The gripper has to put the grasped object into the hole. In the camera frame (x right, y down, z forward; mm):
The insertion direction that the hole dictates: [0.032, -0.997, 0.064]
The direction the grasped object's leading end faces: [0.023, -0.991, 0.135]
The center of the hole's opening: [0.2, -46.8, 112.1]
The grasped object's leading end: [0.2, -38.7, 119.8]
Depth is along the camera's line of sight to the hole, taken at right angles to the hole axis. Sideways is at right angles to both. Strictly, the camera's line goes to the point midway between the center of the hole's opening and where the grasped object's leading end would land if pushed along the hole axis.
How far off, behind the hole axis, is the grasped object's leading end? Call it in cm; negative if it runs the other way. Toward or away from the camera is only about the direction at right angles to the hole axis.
0.82
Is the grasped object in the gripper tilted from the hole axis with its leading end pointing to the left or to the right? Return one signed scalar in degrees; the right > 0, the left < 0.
-0.5
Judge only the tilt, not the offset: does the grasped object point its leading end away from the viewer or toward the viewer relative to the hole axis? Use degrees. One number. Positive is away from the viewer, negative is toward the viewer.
4.1
